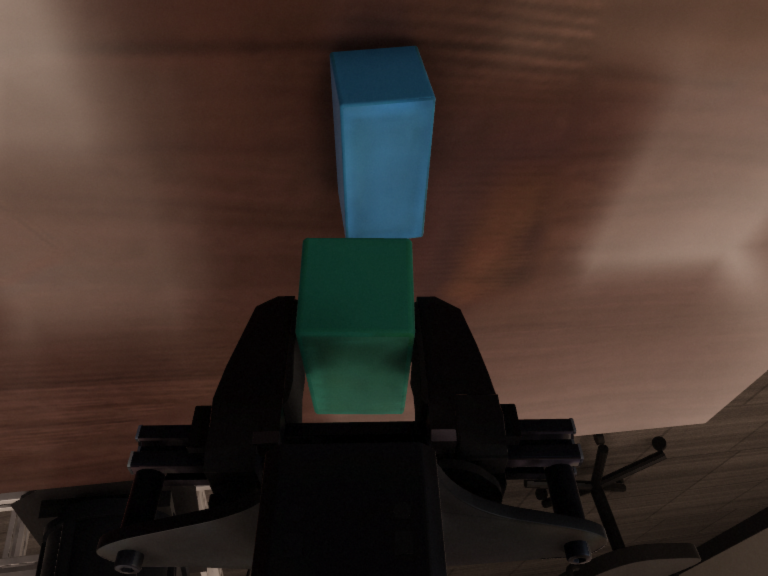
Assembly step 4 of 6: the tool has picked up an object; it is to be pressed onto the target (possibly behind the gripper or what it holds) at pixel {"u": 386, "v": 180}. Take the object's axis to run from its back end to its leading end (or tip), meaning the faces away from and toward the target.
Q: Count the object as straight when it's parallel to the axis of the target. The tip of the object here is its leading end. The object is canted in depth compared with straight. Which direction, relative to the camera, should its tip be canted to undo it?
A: Away from the camera
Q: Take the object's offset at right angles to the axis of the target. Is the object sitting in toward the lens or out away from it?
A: out
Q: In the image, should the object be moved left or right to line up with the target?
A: Right
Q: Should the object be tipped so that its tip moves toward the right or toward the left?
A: Its tip should move toward the left.
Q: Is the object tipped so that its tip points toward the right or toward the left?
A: Its tip points toward the right.
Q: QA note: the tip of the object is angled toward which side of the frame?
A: Right
